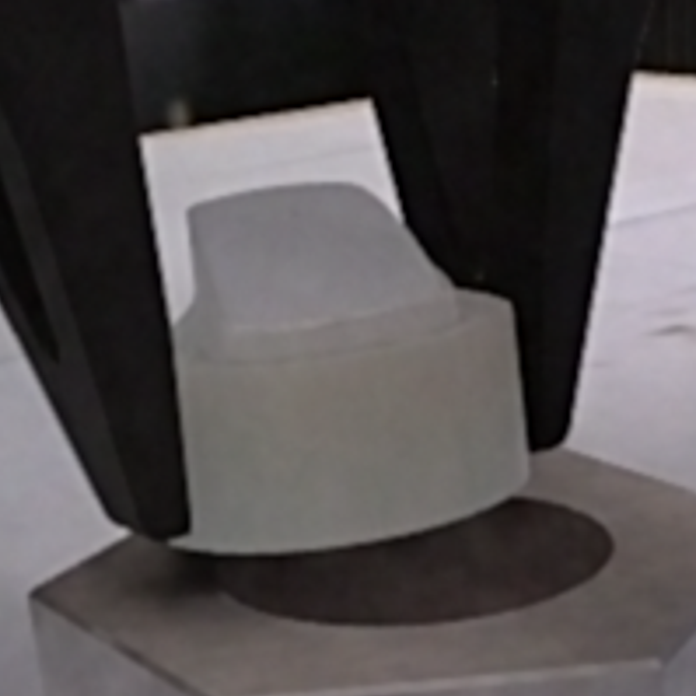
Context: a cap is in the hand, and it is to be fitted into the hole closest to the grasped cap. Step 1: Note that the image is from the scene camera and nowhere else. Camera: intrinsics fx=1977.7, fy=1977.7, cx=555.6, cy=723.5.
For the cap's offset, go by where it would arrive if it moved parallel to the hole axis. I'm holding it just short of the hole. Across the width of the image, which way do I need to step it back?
To the right.

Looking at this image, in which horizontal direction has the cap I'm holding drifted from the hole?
To the left.

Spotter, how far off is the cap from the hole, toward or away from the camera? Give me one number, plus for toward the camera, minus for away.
-2.0 mm

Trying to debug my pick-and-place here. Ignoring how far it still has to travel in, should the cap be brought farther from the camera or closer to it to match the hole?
Closer

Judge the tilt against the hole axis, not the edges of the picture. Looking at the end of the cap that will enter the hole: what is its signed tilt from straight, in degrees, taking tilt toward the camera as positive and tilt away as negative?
3°

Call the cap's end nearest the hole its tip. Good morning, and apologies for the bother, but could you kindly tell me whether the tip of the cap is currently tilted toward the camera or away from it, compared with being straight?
Toward

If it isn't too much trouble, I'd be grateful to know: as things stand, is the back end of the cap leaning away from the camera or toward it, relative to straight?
Away

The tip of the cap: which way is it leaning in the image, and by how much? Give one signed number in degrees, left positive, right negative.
-4°
